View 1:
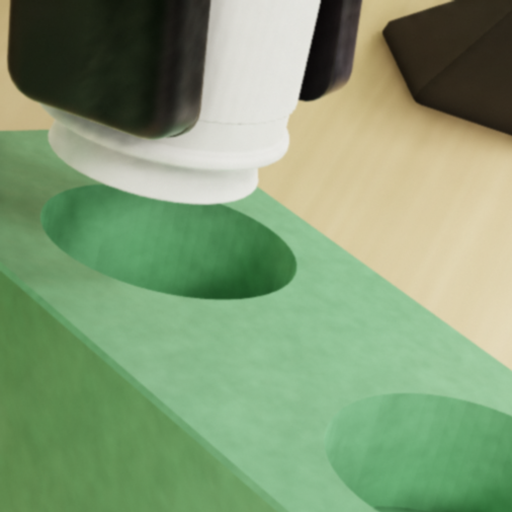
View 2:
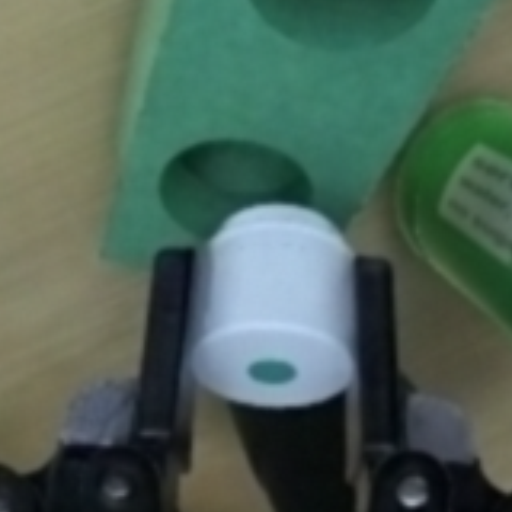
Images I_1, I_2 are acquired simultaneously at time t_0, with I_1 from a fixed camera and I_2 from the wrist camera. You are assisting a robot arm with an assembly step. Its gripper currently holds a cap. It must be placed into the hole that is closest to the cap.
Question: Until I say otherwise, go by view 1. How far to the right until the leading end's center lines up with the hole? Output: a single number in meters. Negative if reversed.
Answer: 0.004

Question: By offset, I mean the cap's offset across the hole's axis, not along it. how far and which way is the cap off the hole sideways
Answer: 4 mm left

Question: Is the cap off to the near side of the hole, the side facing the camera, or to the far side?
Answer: near

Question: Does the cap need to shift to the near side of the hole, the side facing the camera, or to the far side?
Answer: far
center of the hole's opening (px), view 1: (172, 239)
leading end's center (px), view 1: (155, 158)
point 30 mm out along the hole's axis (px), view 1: (217, 28)
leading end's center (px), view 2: (279, 246)
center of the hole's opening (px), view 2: (236, 197)
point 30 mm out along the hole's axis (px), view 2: (222, 312)
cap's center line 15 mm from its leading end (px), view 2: (276, 308)
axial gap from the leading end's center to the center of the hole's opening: 0.014 m
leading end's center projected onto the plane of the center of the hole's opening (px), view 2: (282, 194)
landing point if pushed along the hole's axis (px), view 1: (134, 260)

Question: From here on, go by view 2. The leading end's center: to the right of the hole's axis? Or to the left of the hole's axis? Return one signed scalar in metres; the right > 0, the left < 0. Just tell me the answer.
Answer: 0.010

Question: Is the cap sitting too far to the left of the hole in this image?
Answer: No
